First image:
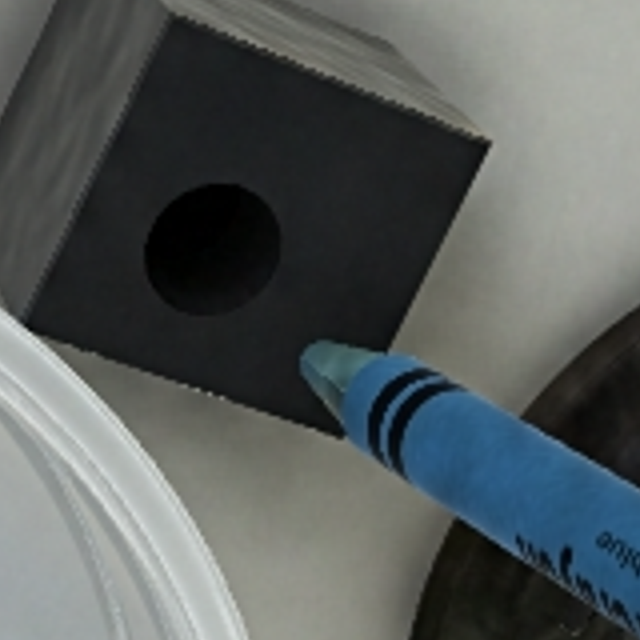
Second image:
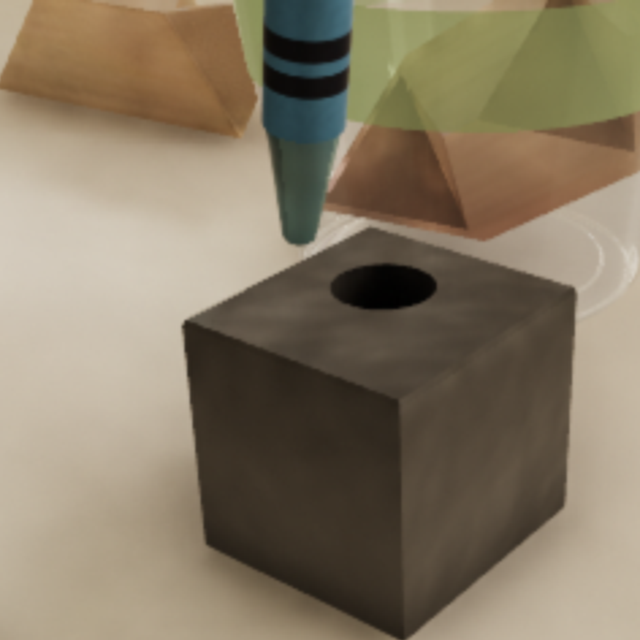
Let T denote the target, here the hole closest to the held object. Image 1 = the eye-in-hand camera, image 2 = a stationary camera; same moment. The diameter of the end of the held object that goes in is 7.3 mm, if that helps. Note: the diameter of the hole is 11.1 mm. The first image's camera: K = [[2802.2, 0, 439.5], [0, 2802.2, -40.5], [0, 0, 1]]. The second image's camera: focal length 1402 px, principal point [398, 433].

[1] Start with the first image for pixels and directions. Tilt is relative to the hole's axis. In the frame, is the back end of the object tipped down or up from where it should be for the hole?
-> up
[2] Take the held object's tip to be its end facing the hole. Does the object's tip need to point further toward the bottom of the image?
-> No
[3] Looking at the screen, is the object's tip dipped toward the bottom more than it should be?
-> Yes
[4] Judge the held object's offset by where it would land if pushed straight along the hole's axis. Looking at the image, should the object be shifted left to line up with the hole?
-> Yes
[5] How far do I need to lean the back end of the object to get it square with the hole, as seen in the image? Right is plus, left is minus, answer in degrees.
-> -8.1°
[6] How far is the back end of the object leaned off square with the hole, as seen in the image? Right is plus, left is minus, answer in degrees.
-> 8.1°
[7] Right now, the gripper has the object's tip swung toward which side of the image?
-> Left
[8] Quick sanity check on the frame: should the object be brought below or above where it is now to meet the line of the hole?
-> Above
